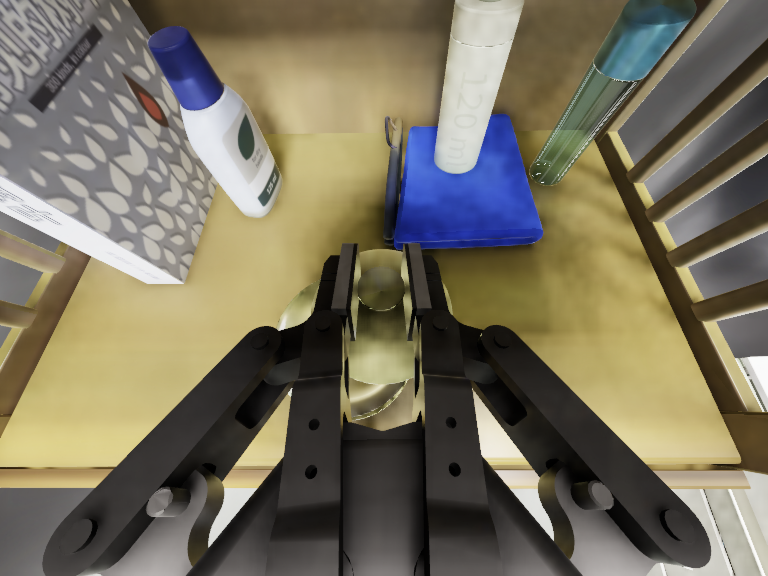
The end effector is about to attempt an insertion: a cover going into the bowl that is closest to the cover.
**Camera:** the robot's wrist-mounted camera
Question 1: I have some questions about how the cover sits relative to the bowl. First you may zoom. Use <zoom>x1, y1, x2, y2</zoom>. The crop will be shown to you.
<zoom>220, 180, 580, 540</zoom>
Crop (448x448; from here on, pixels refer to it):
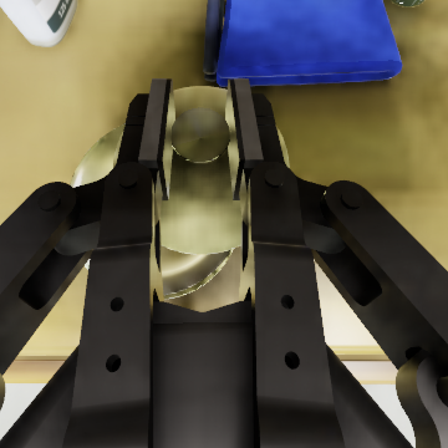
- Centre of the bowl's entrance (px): (154, 196)
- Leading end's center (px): (201, 161)
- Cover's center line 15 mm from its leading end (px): (200, 148)
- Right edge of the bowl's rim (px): (238, 196)
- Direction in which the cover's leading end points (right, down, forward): [0.00, 0.41, 0.91]
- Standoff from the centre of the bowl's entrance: 29.4 mm
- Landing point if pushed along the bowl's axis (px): (202, 180)
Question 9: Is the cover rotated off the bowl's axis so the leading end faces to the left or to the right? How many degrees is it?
0.7° left
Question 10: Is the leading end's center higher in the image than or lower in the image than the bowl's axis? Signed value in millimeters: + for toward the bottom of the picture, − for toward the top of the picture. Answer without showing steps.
-8.3
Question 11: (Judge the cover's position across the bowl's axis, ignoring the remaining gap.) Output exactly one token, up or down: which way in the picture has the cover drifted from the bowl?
up
